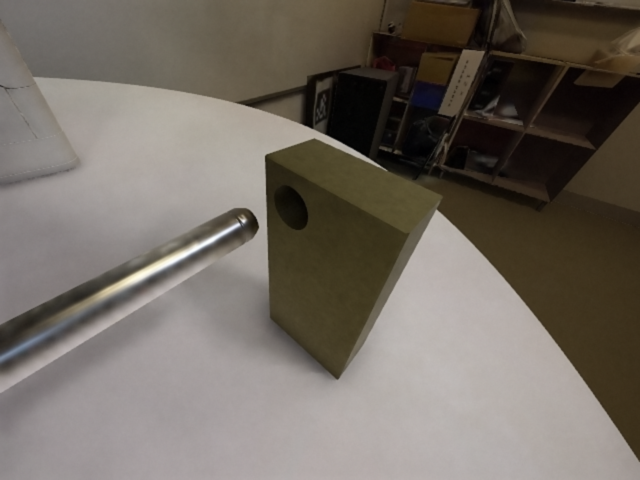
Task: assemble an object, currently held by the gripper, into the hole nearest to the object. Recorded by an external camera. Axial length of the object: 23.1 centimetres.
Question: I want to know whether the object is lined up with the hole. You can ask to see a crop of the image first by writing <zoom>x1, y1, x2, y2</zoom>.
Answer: <zoom>150, 80, 410, 340</zoom>
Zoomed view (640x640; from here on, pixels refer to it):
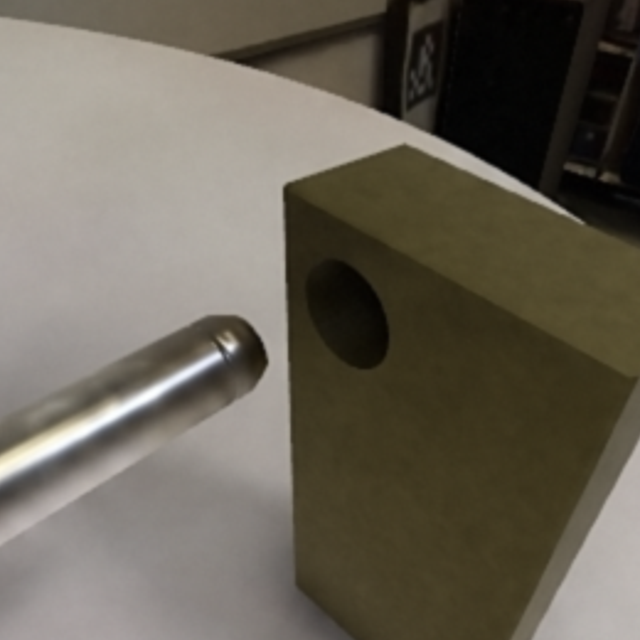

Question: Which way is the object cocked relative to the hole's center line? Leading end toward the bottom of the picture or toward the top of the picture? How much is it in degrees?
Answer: Down, 1 degree

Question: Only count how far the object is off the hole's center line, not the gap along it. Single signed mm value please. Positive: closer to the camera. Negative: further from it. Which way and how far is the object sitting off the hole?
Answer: -6

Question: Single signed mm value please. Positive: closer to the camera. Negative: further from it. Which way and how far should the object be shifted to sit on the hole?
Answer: 6

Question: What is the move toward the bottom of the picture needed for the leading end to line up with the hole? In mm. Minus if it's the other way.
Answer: 3
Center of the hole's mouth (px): x=345, y=316
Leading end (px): x=254, y=341
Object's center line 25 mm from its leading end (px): x=59, y=438
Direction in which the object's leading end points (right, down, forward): [0.65, -0.45, 0.61]

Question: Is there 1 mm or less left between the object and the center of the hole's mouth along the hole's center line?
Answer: No
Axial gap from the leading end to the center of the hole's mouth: 10 mm
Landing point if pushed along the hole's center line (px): x=313, y=310
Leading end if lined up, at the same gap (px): x=285, y=349
